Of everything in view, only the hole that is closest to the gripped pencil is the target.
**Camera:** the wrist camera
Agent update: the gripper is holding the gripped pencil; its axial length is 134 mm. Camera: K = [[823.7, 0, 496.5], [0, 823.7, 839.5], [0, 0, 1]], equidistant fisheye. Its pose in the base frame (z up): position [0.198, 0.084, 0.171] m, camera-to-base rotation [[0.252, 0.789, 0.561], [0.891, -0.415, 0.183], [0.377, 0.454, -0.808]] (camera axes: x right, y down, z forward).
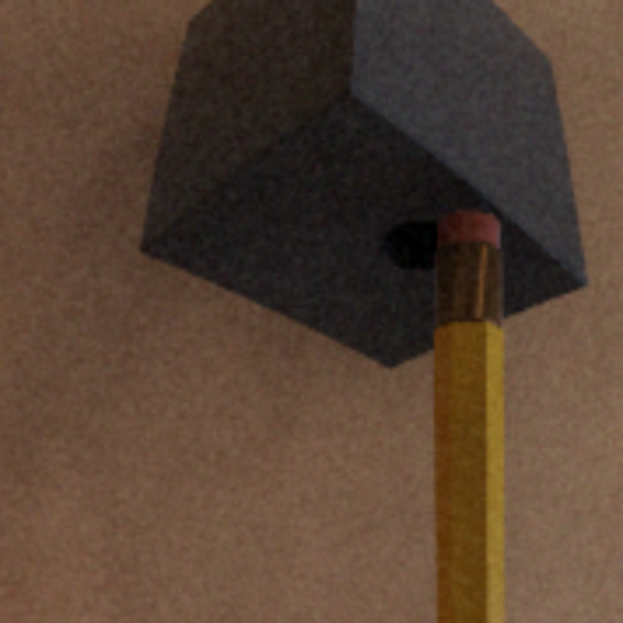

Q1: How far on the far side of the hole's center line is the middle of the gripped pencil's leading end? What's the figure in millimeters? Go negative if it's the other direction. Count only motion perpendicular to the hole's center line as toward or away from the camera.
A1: -9
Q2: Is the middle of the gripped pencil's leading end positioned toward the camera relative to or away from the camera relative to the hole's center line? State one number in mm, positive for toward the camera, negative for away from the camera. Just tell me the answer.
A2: 9
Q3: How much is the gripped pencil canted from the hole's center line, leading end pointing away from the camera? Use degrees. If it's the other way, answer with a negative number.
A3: -20
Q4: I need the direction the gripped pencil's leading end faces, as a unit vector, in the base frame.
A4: [-0.94, 0.31, -0.13]
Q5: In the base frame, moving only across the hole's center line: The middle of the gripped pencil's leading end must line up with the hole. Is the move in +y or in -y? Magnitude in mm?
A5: 3 mm -y
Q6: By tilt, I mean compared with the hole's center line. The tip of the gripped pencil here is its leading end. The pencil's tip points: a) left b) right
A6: b
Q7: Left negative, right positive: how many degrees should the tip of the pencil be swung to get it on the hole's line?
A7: -3°
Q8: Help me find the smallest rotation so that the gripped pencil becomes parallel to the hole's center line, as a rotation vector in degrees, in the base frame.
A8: [-6, -19, -4]
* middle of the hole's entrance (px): [422, 245]
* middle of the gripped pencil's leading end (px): [468, 220]
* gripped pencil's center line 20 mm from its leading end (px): [468, 378]
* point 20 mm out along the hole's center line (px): [428, 370]
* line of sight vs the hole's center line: 50°
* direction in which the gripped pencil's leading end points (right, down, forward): [-0.01, -0.93, -0.37]
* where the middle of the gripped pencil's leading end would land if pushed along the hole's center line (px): [466, 196]
